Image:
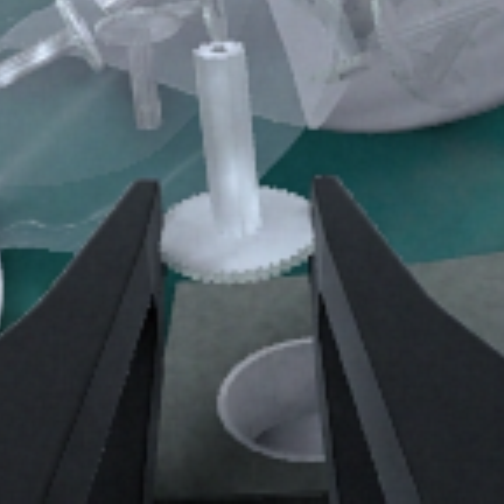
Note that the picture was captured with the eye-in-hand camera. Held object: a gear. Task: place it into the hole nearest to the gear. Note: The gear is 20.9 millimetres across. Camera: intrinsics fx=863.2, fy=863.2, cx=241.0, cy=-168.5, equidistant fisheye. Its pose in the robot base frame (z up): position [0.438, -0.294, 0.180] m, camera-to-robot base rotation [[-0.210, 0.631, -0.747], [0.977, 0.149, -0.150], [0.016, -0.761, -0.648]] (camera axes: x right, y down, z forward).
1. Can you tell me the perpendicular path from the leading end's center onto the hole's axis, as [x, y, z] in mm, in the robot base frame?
[-2.6, 7.8, 0.4]
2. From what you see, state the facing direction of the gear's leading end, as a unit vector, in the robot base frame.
[0.52, 0.21, -0.82]
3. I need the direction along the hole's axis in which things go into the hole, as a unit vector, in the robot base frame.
[0.54, 0.22, -0.81]
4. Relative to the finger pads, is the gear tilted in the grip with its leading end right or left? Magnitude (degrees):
4 degrees right
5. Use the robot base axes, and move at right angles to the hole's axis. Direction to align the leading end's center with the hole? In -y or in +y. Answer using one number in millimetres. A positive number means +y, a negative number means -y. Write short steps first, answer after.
Move right ≈ 8.2 mm, along [-0.27, 0.96, 0.08]
Move away from the camera ≈ 0.4 mm, along [-0.80, -0.18, -0.58]
y: 8.2 × 0.96 + 0.4 × -0.18 = 7.8 mm
So: 7.8
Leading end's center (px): [239, 245]
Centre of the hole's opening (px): [314, 394]
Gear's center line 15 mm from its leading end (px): [228, 143]
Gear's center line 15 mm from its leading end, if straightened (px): [228, 142]
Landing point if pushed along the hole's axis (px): [256, 401]
